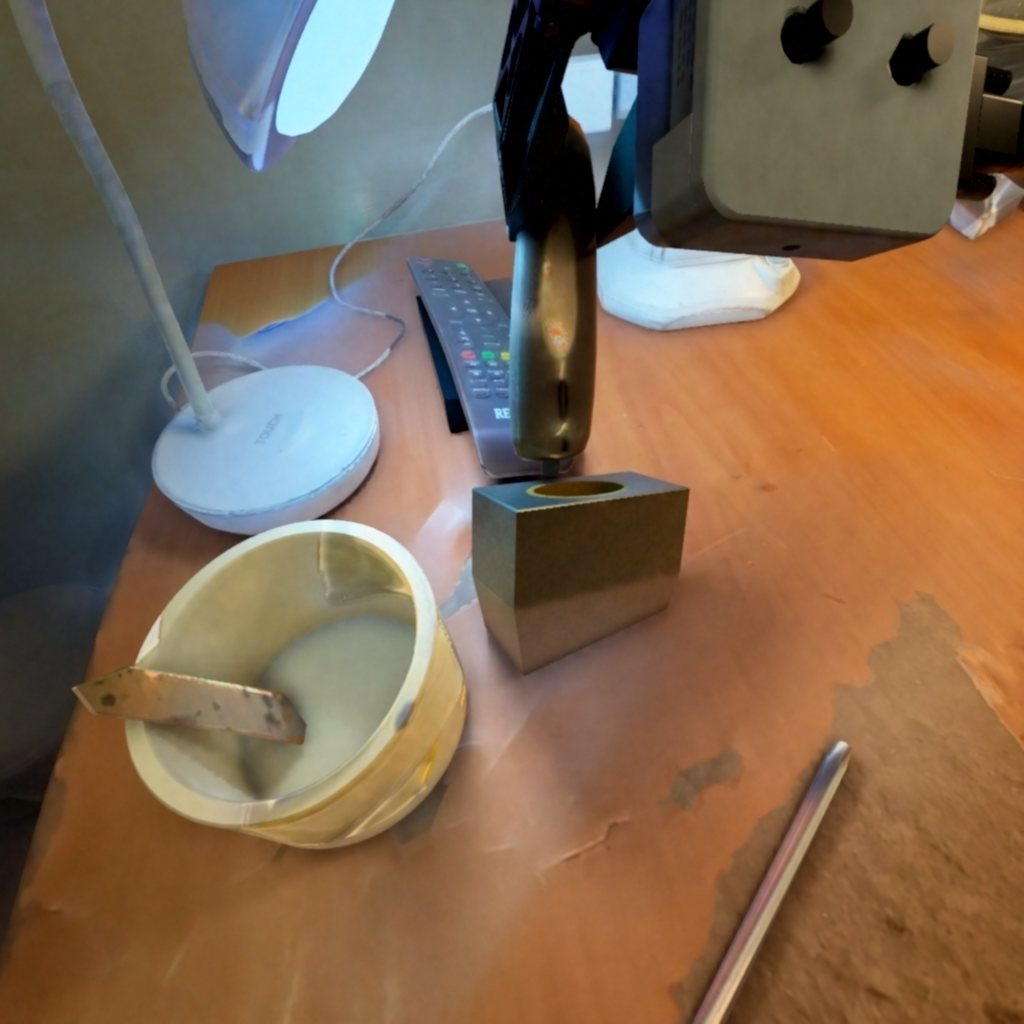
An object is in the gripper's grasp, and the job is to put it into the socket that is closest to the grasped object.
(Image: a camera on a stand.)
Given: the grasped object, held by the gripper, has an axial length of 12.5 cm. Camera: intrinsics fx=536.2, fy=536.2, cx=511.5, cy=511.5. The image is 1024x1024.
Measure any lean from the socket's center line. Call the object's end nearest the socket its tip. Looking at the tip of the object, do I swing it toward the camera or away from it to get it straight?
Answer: Toward

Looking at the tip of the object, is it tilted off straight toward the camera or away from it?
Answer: Away

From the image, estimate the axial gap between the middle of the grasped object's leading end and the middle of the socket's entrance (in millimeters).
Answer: 1.8

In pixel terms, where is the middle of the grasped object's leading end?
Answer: [550, 474]

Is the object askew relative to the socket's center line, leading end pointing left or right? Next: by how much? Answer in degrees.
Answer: 0.8° right

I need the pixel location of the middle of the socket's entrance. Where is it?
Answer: [579, 488]

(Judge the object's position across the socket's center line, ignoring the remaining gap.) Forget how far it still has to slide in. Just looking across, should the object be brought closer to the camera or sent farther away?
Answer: closer

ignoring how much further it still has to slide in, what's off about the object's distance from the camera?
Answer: it's too far

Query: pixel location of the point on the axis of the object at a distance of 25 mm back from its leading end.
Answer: [552, 412]

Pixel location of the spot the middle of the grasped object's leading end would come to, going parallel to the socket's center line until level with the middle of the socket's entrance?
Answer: [550, 478]

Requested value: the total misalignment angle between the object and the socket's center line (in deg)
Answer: 1.7
